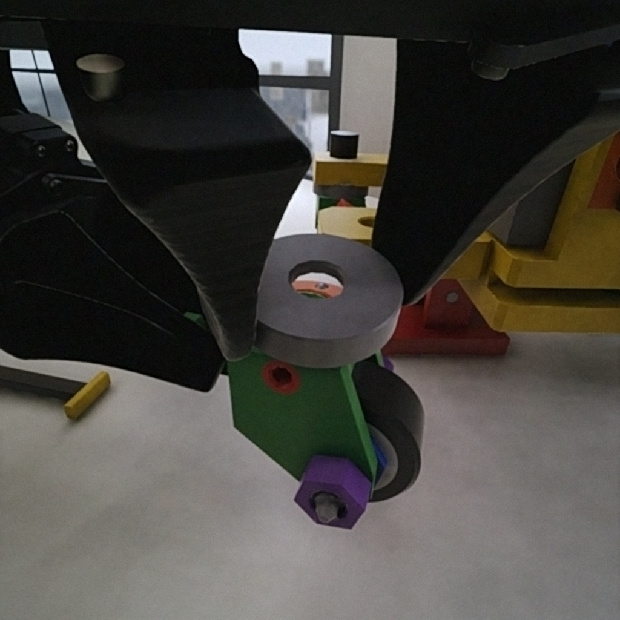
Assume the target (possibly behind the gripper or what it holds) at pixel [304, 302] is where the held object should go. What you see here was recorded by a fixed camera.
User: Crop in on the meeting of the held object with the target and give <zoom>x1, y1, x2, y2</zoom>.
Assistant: <zoom>260, 180, 550, 470</zoom>
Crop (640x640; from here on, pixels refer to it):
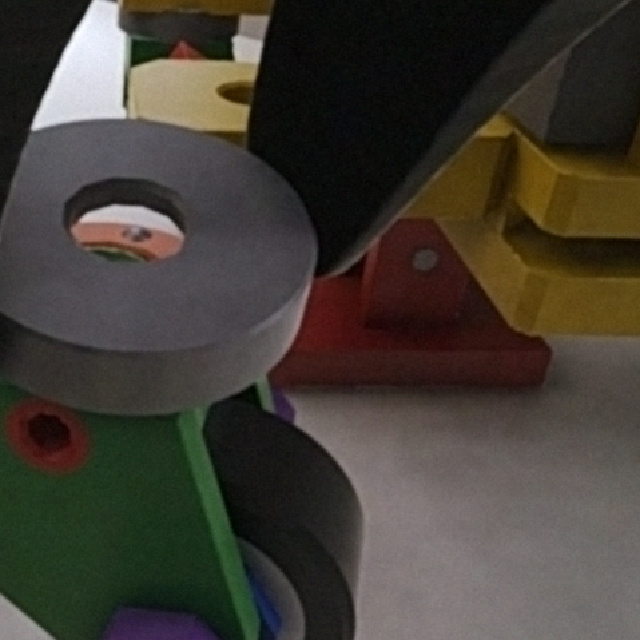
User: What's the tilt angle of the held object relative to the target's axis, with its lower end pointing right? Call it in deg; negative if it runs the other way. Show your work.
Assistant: Lower end at (124, 279)
10 mm back along its center line: (129, 220)
If it were straight, that would be at (126, 210)
The difference has a component of 3.0 px right
At about 7.92 px/mm, that's 3.0 / 7.92 = 0.4 mm
Its tail end leans asin(0.4 / 10) = 2° that way, so its lower end points left
So: -2
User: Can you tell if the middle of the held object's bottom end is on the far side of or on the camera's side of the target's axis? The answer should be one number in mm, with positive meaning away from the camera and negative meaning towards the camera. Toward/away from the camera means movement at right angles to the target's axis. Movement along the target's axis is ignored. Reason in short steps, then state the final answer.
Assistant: Lower end at (124, 279), target at (98, 270)
Gap along the axis ≈ 8.7 mm
Pushed straight on, it lands at (122, 334)
Its miss has a component of 63.9 px towards the camera
Scale that way ≈ 3.46 px/mm
Offset = 63.9 / 3.46 = 18.5 mm
So: -18.5
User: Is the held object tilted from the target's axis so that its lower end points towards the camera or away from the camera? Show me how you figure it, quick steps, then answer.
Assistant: If it were straight, the held object would be seen about 61° from end-on
It's seen about 48° from end-on
Its tail end leans 61 - 48 = 13° towards the camera, so its lower end points away from the camera
So: away
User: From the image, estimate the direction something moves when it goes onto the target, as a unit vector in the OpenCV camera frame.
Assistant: [-0.02, 0.87, 0.49]
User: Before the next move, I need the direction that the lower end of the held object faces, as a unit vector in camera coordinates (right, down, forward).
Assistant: [-0.06, 0.73, 0.68]
